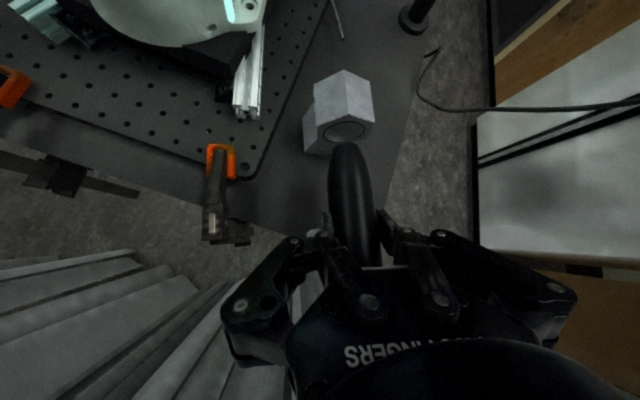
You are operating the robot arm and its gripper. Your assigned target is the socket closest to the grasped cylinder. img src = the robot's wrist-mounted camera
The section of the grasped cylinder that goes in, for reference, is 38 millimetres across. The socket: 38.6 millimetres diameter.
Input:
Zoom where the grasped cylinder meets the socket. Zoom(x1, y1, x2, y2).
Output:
zoom(170, 0, 450, 280)
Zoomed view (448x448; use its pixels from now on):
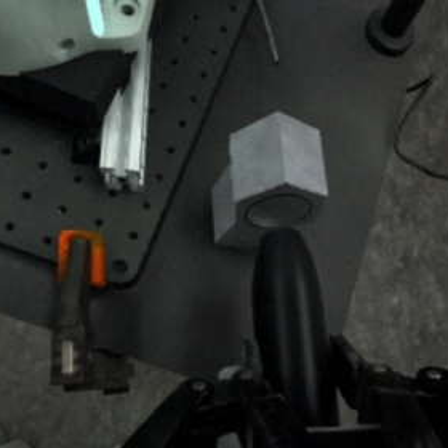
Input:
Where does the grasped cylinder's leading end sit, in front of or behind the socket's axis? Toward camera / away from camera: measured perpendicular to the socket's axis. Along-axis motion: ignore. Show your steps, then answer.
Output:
Leading end at (280, 237), socket at (278, 213)
Gap along the axis ≈ 23.4 mm
Pushed straight in, it lands at (276, 200)
Its miss has a component of 12.5 px toward the viewer
Scale that way ≈ 0.82 px/mm
Offset = 12.5 / 0.82 = 15.2 mm
Answer: in front
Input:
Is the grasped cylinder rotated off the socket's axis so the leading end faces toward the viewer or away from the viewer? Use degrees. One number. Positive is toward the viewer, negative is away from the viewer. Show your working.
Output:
If it were straight, the grasped cylinder would be seen about 66° from end-on
It's seen about 60° from end-on
Its back end leans 66 - 60 = 6° toward the viewer, so its leading end points away from the viewer
Answer: -6
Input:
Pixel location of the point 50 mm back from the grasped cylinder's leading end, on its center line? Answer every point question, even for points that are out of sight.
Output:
(289, 320)
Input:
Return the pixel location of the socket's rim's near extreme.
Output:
(276, 196)
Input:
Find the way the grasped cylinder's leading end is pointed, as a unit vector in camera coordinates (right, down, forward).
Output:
[-0.06, -0.96, 0.27]
